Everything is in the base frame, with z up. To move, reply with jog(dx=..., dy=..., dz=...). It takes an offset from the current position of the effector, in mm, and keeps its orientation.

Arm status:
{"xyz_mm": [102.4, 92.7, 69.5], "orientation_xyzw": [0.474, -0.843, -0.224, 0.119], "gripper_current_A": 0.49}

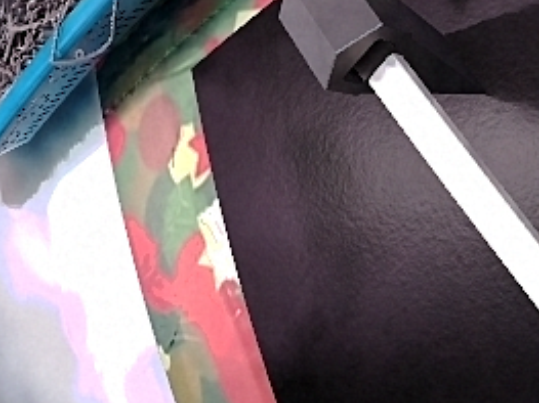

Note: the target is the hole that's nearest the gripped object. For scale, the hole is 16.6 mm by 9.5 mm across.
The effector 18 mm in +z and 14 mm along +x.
jog(dx=14.0, dy=0.0, dz=18.0)
